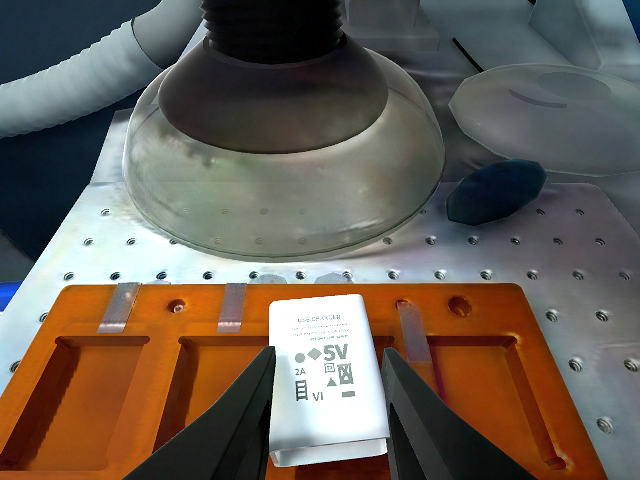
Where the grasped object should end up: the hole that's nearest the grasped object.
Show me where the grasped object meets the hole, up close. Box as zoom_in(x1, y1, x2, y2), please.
zoom_in(160, 130, 510, 480)
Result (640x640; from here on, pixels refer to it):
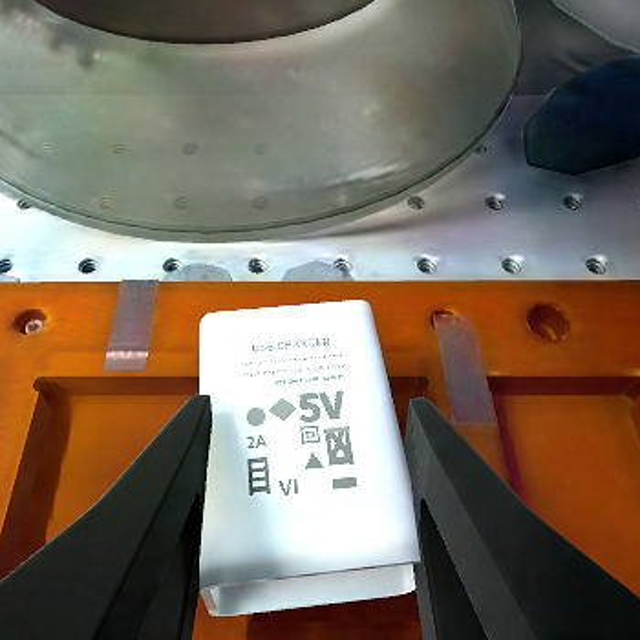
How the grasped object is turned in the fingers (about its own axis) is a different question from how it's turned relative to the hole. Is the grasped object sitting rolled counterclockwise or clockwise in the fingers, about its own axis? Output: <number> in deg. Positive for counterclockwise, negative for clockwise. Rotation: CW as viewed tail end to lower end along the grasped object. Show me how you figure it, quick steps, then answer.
Across its lower end, its midline runs from (212, 477) to (381, 459)
Square in the fingers, that would run from (213, 466) to (383, 470)
So it's rolled about 7° counterclockwise
=> 7
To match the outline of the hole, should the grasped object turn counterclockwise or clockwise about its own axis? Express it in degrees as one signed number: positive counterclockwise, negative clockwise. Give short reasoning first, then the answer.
Across its lower end, its midline runs from (212, 477) to (381, 459)
Matched to the hole, that would run from (212, 467) to (382, 468)
So it's rolled about 6° counterclockwise
=> -6
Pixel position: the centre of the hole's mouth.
(348, 484)
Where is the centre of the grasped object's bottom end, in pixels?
(297, 468)
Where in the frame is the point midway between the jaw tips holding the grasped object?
(309, 425)
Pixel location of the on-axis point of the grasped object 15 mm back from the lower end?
(299, 437)
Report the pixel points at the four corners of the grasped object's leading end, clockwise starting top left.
(210, 367), (361, 353), (407, 594), (215, 617)
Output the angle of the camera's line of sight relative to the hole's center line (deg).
18
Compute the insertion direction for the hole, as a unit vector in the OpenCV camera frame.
[0.00, 0.66, 0.75]
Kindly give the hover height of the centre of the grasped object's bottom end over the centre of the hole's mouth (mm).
8.3
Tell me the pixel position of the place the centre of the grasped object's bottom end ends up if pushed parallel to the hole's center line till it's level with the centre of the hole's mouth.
(297, 482)
